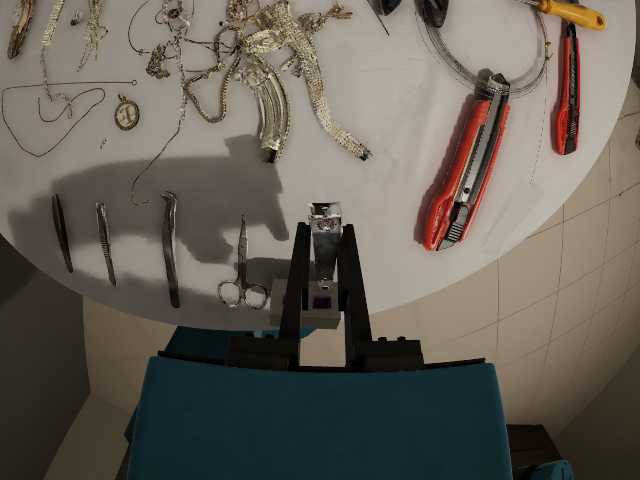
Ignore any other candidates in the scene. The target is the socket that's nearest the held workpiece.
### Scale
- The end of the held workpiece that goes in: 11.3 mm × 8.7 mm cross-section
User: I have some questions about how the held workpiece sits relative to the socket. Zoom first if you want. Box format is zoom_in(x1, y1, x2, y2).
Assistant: zoom_in(270, 230, 370, 330)
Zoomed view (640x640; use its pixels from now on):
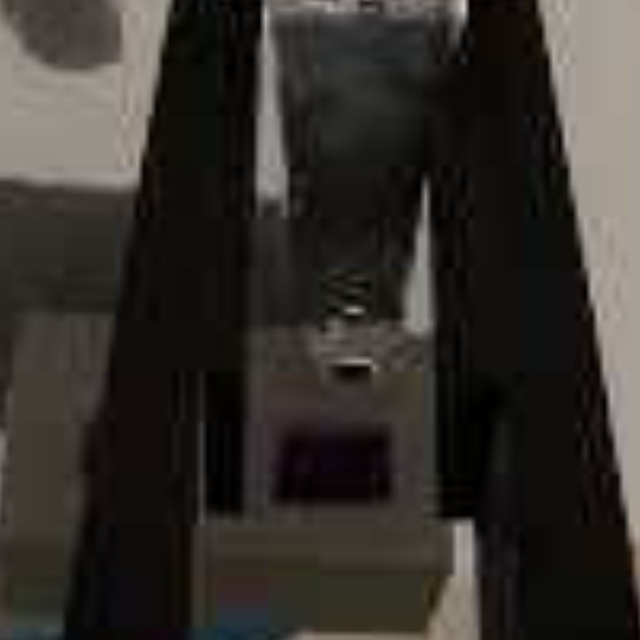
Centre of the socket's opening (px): (334, 463)
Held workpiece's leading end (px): (353, 362)
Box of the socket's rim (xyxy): [276, 420, 391, 507]
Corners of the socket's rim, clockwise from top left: (278, 420), (390, 426), (391, 507), (276, 501)
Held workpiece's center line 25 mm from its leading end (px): (357, 230)
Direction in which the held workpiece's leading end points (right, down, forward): [0.00, 0.64, 0.77]
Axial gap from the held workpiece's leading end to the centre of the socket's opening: 18.8 mm
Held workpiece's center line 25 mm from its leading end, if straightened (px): (382, 234)
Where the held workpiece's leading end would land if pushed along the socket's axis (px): (334, 442)
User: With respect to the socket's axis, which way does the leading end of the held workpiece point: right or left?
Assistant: Right
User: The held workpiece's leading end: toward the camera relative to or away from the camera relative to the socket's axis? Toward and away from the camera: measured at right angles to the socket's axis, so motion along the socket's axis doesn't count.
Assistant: Away
